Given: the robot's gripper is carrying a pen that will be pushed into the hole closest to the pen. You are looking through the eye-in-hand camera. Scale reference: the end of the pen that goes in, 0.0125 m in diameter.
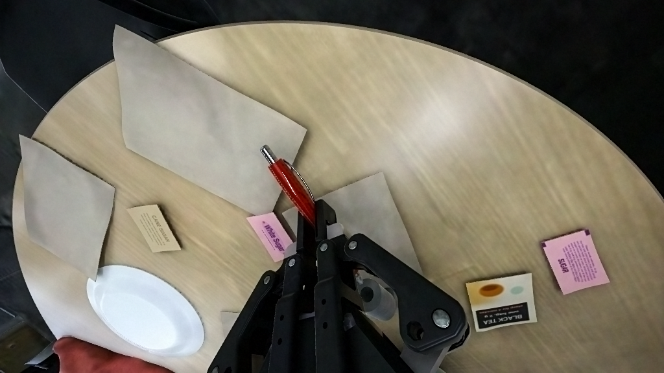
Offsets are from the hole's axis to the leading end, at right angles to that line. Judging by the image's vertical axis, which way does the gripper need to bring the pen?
Down

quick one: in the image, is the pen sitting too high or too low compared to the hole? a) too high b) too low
a

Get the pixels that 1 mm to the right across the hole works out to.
1.0

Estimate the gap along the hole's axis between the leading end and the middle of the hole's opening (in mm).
16.8

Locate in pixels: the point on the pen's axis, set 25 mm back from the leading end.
(347, 263)

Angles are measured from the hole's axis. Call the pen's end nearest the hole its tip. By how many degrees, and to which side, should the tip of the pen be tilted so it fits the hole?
2° to the left

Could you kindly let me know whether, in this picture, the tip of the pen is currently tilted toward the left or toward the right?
The tip is tilted toward the right.

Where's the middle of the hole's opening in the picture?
(366, 294)

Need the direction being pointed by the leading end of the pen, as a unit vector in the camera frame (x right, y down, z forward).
[0.51, 0.80, 0.31]

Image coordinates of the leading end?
(361, 282)

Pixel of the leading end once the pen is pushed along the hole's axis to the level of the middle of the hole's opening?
(369, 288)

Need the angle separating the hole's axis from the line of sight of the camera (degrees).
27

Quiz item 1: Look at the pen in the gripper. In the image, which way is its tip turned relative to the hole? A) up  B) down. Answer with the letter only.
B

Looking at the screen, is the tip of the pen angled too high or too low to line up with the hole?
Too low

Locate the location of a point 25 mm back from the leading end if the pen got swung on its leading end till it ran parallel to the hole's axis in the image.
(347, 272)

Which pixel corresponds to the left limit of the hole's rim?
(360, 295)
